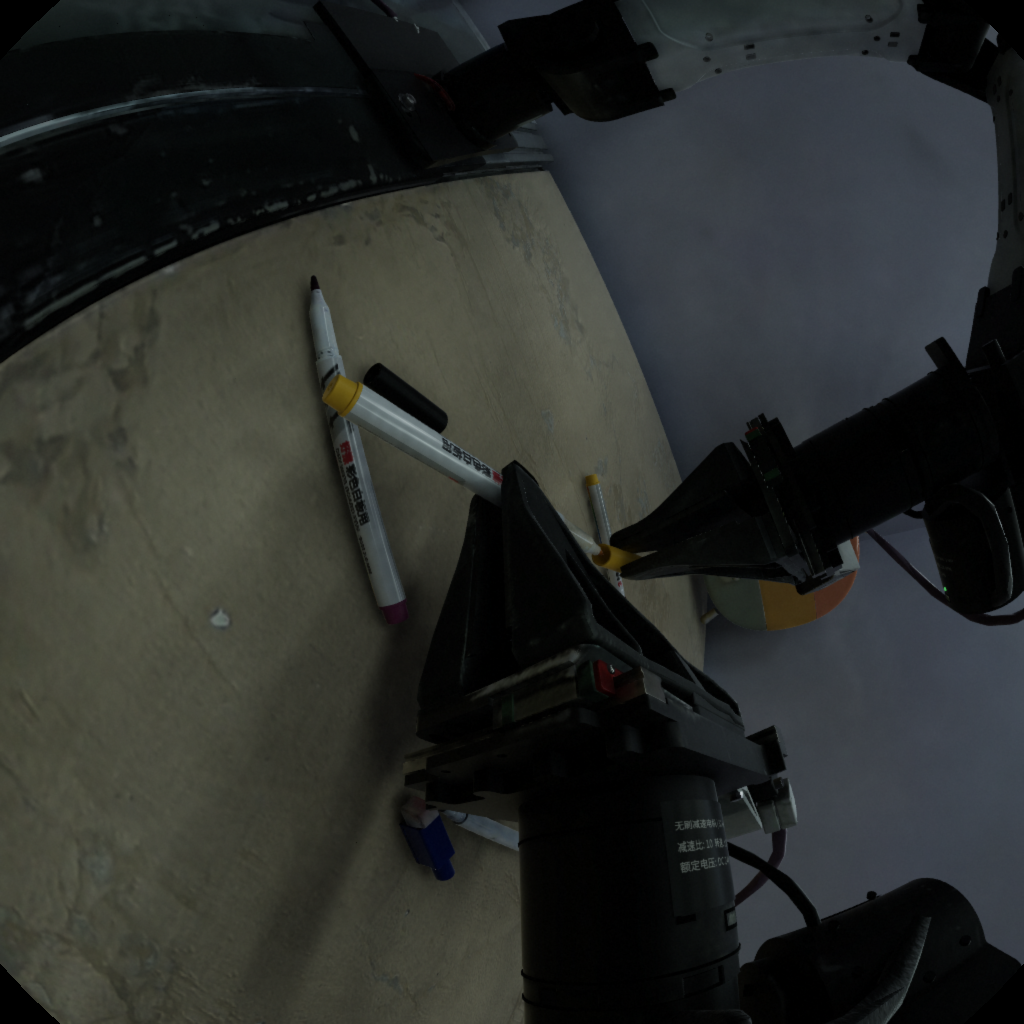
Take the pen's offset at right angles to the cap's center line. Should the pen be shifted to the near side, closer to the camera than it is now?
No

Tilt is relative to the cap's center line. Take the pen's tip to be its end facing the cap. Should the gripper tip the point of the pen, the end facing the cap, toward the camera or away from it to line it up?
Away from it

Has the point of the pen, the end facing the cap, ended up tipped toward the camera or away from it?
Toward the camera

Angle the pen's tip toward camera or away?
away

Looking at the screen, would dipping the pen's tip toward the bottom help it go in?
No
